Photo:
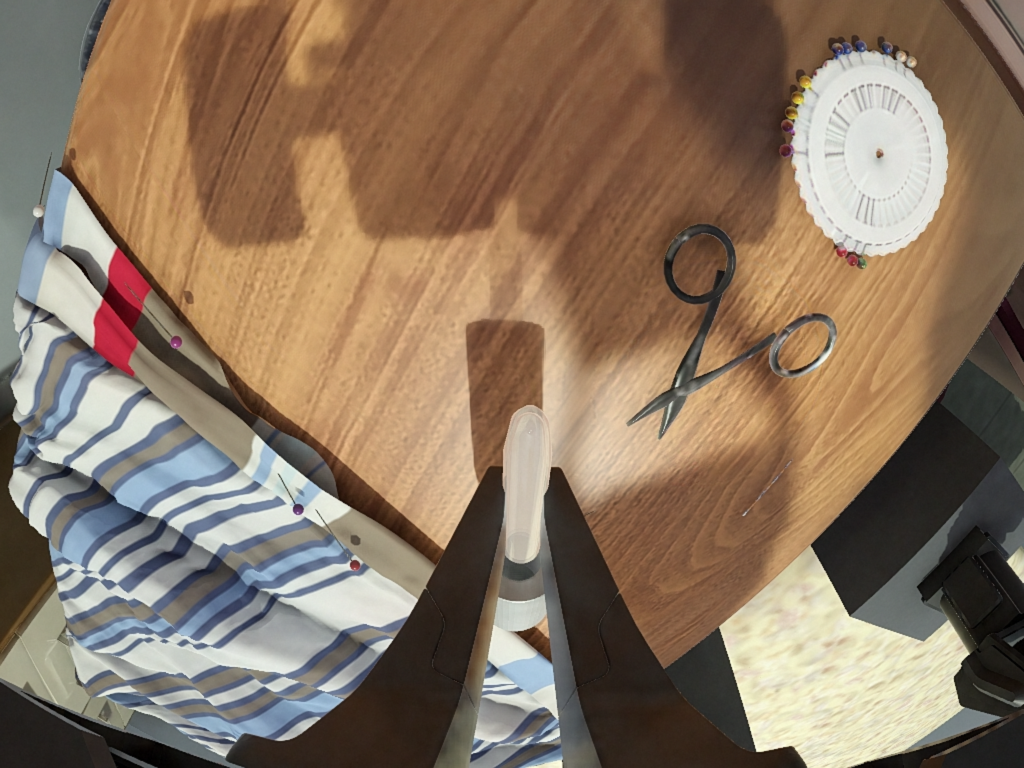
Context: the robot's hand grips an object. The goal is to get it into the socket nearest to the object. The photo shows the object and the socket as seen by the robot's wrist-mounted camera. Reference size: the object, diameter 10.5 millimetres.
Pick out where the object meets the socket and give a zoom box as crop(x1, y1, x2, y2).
crop(480, 480, 600, 600)
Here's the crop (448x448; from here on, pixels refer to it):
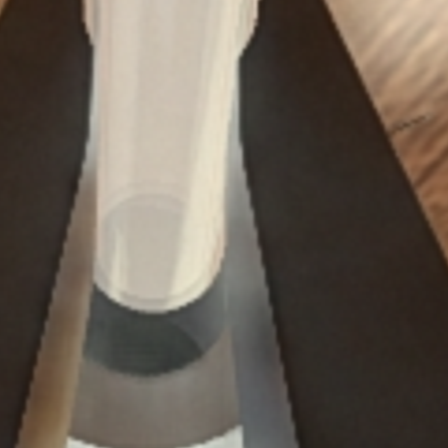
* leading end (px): [152, 245]
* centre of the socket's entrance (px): [143, 290]
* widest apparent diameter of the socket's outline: 183 px
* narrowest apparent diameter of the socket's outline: 170 px
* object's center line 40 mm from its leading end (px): [169, 21]
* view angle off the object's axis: 19°
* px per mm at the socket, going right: 13.4
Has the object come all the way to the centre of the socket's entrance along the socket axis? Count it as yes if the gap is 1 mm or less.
yes
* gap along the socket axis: 0.3 mm
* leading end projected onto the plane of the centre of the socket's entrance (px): [152, 246]
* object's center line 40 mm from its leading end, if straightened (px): [174, 11]
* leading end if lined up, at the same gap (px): [143, 289]
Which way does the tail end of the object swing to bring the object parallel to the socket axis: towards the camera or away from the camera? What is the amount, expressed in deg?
away, 1°
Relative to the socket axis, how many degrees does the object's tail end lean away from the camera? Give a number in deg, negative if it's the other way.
-1
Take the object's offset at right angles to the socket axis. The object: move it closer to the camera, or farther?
Closer
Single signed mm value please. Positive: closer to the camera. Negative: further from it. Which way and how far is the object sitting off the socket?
-3.6
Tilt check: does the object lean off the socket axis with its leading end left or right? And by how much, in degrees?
0°
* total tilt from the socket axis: 1°
